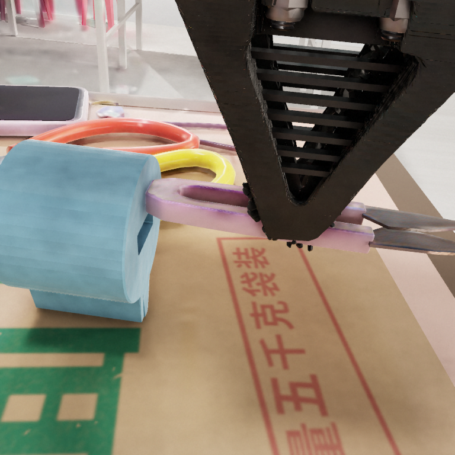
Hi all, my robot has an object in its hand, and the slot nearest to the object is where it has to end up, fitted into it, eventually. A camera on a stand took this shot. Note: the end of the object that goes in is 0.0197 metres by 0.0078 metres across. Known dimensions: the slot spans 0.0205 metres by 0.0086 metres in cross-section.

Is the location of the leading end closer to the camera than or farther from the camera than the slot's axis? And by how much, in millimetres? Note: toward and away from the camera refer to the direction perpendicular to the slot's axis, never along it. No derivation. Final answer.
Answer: 4.2 mm closer

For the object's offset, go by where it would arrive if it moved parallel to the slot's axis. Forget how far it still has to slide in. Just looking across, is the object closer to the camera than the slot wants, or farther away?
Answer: closer

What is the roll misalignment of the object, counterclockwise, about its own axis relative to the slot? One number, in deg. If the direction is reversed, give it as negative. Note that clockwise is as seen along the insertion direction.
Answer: -2

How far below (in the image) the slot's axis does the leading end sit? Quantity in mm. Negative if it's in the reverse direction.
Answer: -10.9

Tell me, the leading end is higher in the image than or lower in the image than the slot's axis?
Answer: Higher
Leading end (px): (148, 195)
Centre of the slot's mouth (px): (145, 229)
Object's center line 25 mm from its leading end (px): (226, 206)
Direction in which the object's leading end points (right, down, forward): [-0.99, -0.14, 0.02]
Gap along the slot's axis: 0.4 mm
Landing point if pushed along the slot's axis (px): (147, 195)
